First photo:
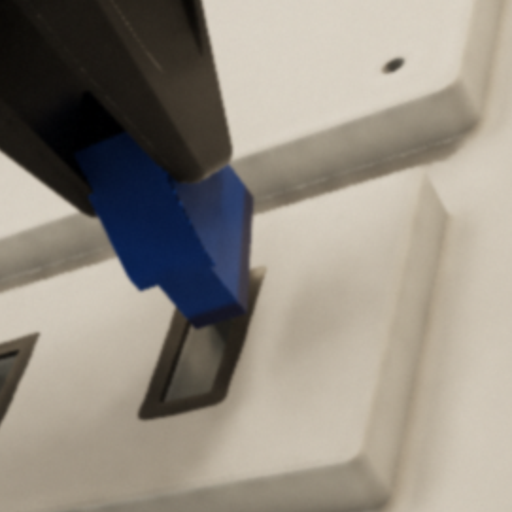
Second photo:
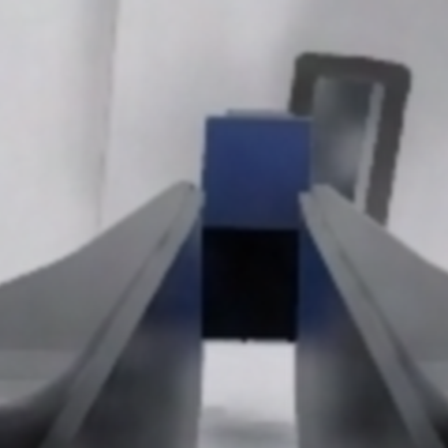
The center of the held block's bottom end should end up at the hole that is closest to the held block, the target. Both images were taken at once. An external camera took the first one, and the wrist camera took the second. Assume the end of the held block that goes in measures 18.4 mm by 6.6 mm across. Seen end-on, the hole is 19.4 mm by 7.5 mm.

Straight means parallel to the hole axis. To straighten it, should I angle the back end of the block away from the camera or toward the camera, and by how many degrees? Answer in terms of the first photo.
Away from the camera, 9 degrees
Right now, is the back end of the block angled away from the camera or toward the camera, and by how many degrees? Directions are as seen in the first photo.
Toward the camera, 9 degrees
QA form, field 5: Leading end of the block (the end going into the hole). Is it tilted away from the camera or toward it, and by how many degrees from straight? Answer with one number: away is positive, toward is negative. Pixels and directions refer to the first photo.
9°
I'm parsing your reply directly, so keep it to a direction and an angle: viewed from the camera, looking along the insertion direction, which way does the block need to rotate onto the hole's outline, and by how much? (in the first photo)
clockwise 6°
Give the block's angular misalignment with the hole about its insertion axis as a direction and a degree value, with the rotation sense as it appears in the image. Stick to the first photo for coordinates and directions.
anticlockwise 6 deg
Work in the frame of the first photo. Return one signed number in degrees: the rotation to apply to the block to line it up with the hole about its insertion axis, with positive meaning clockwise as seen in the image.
6
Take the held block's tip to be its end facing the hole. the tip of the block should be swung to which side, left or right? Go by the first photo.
left
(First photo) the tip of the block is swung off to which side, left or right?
right
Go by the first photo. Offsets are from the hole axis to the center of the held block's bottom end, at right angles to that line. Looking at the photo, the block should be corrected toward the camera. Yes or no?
No
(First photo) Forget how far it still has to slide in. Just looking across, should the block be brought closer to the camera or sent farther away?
farther away
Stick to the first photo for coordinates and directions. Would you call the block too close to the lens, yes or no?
Yes
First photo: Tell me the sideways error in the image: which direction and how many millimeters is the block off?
Right, 7.4 mm
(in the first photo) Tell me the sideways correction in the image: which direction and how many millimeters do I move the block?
Left, 7.4 mm
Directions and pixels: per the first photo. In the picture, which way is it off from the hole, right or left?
right
